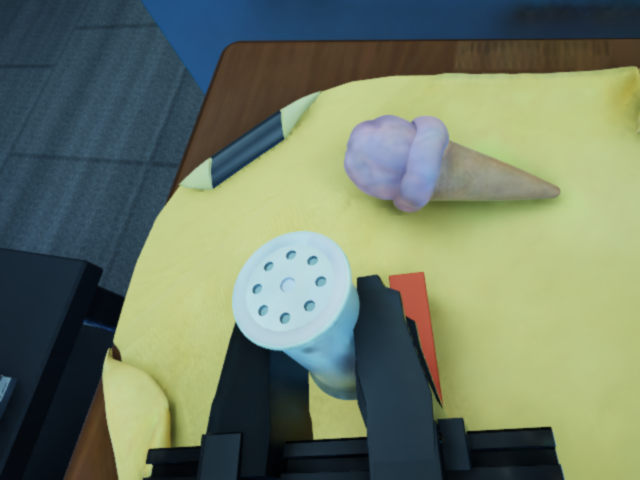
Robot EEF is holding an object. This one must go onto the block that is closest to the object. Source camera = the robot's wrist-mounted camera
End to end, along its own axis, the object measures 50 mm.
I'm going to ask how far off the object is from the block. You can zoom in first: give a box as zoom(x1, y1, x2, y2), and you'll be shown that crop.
zoom(180, 120, 540, 480)
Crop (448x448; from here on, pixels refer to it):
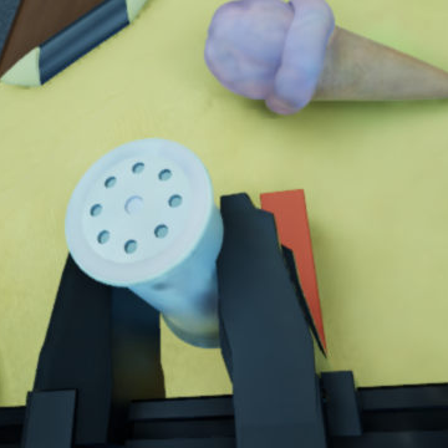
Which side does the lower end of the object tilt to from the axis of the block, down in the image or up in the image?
Down
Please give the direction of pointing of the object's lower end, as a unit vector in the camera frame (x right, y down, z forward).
[0.35, 0.50, 0.79]
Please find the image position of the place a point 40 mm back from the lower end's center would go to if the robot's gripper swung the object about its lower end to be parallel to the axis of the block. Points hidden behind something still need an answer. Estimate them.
(179,254)
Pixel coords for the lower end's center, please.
(214,288)
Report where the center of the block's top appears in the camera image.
(300,339)
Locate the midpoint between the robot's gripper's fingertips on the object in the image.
(184,223)
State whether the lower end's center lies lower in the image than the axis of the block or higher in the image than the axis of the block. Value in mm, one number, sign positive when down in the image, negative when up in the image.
-11
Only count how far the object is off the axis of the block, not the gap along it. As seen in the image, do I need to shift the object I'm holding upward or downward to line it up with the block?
downward
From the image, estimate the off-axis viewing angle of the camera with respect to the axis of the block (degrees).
4°
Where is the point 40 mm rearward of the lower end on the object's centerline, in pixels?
(154,226)
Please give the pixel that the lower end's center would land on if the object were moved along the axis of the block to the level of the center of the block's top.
(227,301)
